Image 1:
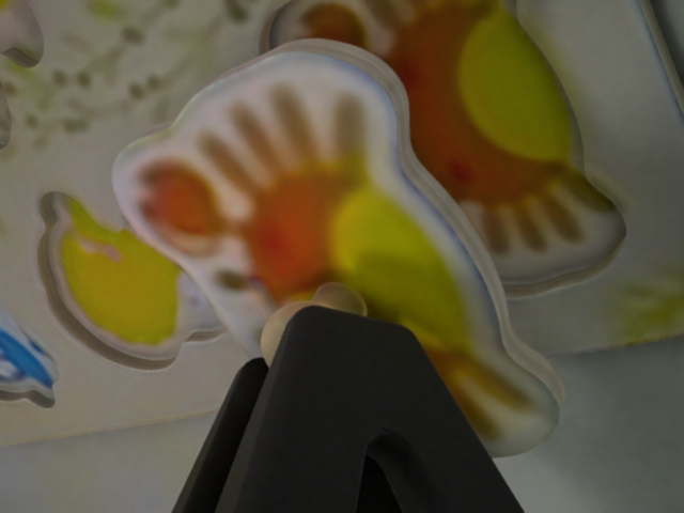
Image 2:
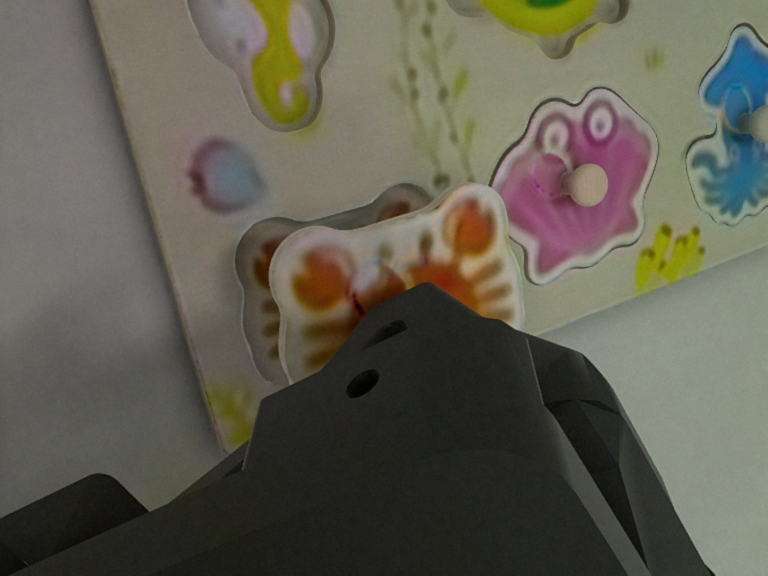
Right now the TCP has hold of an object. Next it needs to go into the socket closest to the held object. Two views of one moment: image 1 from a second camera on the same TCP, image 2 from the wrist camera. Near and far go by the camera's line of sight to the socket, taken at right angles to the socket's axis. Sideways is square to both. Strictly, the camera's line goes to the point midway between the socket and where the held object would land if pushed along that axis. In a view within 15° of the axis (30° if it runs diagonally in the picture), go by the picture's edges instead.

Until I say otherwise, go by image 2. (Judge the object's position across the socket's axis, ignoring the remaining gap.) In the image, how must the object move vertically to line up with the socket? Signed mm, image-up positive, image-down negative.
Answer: -1.1 mm

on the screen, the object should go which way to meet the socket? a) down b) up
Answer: a

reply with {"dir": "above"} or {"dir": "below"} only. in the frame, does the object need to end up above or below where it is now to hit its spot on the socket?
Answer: {"dir": "below"}

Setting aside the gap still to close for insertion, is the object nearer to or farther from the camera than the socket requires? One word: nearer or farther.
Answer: nearer

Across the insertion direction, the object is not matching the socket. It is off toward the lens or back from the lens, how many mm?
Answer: Toward the lens, 4.4 mm.

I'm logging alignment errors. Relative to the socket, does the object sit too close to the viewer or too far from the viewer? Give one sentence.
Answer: It sits too close to the viewer.
